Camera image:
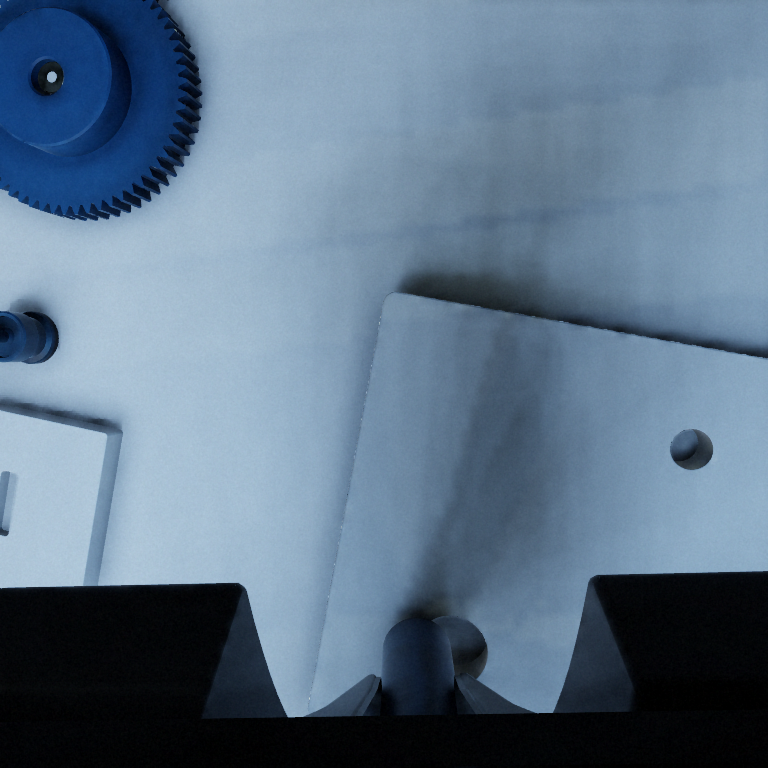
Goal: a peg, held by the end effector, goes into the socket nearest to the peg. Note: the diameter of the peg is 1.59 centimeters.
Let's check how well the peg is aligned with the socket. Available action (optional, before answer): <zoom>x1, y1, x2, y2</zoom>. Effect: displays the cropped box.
<zoom>330, 560, 530, 760</zoom>
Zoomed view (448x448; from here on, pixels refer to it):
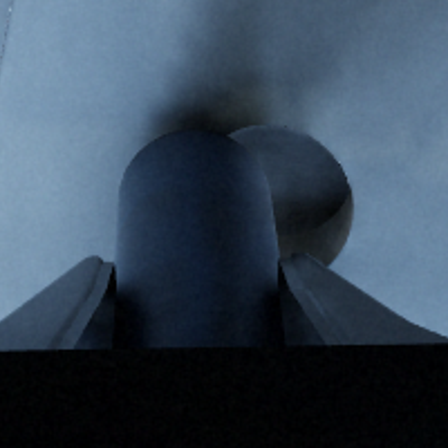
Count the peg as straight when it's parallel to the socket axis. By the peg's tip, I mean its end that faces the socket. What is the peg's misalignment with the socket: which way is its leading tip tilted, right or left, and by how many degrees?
Left, 7 degrees
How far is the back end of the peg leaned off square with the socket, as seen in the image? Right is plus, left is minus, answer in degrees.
7°
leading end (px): (194, 202)
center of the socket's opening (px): (270, 205)
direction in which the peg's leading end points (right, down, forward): [0.03, -0.05, 1.00]
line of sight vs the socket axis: 21 deg
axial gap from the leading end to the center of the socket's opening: 4 mm
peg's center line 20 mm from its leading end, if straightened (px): (170, 282)
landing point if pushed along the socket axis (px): (198, 189)
